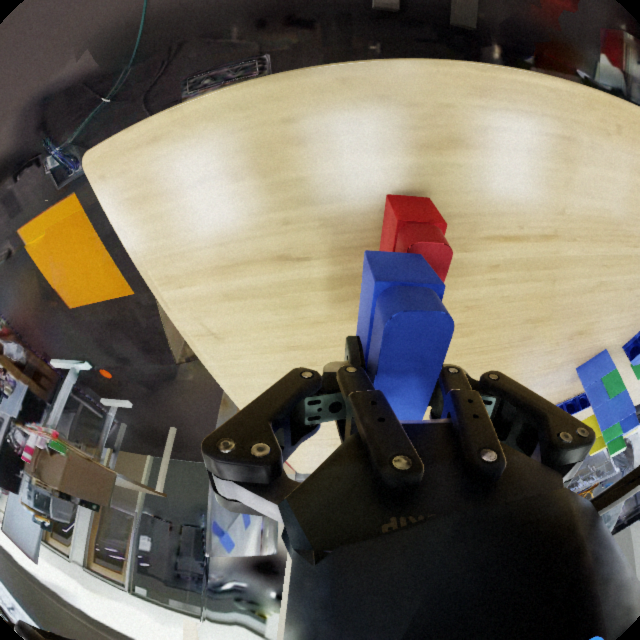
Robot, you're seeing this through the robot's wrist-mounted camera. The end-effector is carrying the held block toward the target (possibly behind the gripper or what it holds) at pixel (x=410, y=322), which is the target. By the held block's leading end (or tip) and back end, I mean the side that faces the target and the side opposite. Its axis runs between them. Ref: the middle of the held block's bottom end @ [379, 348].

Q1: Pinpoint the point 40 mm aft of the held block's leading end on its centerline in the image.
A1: [389, 395]
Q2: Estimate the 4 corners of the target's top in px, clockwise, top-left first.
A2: [407, 240], [457, 244], [410, 373], [376, 374]
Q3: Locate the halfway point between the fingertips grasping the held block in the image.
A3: [386, 353]
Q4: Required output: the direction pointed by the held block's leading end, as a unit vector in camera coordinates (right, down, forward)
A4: [0.02, -0.53, 0.85]
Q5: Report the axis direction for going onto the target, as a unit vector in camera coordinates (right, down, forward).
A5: [0.01, -0.73, 0.68]
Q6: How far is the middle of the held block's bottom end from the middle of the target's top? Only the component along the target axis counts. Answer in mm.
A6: 16.9 mm
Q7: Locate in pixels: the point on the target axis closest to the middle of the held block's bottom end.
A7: [415, 342]
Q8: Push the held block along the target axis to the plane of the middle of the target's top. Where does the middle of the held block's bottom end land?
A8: [376, 328]
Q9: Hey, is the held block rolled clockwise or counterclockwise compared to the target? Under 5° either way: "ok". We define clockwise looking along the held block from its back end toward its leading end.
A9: ok
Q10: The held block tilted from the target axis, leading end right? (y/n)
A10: No
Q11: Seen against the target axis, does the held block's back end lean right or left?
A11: Right
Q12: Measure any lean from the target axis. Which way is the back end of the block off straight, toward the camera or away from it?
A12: Toward the camera, by 14°.
